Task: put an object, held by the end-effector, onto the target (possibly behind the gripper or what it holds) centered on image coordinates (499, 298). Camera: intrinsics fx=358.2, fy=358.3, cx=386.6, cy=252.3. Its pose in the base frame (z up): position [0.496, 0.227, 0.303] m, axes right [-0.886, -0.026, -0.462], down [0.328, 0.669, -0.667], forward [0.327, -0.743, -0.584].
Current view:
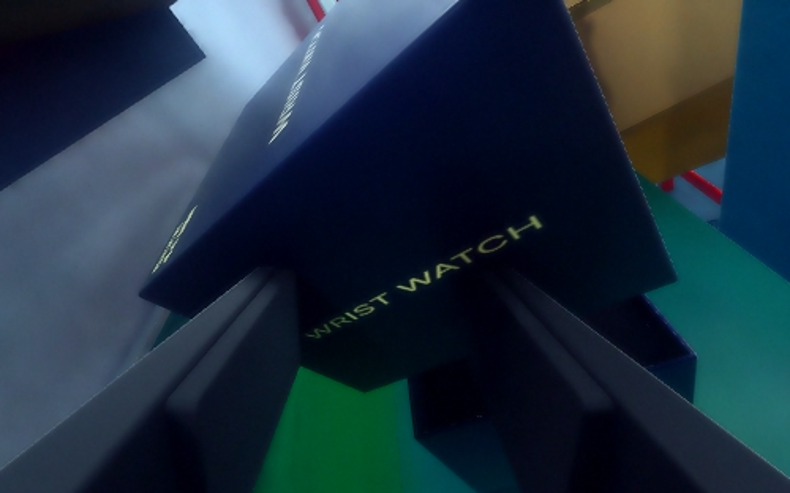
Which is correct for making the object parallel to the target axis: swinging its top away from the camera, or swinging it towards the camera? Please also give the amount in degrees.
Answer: away, 3 degrees
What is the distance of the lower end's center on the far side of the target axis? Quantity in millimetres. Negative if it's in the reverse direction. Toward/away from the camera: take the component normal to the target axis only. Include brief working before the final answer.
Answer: Lower end at (461, 232), target at (499, 298)
Gap along the axis ≈ 34.5 mm
Pushed straight on, it lands at (490, 290)
Its miss has a component of 10.4 px away from the camera
Scale that way ≈ 1.91 px/mm
Offset = 10.4 / 1.91 = 5.4 mm
Answer: 5.4
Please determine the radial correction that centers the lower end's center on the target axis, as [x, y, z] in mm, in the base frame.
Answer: [-2.7, 5.1, 0.0]
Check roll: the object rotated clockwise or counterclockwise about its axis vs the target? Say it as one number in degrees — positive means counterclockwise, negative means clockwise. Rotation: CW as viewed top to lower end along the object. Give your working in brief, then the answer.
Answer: Across its lower end, its midline runs from (367, 284) to (594, 159)
Matched to the target, that would run from (368, 295) to (585, 150)
So it's rolled about 7° clockwise
Answer: -7
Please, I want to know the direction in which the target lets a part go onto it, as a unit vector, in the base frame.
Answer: [0.00, 0.00, -1.00]
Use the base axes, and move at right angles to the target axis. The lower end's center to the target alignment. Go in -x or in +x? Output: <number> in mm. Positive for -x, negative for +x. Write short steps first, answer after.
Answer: Move right ≈ 1.9 mm, along [-0.99, -0.15, 0.00]
Move away from the camera ≈ -5.4 mm, along [0.15, -0.99, 0.00]
x: 1.9 × -0.99 + -5.4 × 0.15 = -2.7 mm
Answer: 2.7
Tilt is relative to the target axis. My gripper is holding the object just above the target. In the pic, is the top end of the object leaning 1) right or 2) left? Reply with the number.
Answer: 2
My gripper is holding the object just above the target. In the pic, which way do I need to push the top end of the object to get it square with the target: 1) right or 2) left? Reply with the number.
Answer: 1
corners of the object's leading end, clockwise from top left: (370, 212), (546, 93), (681, 281), (363, 394)
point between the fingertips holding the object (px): (385, 318)
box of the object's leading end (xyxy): [363, 93, 681, 394]
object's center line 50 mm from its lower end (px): (366, 135)
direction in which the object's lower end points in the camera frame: [0.65, 0.51, 0.56]
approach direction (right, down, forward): [0.46, 0.67, 0.58]
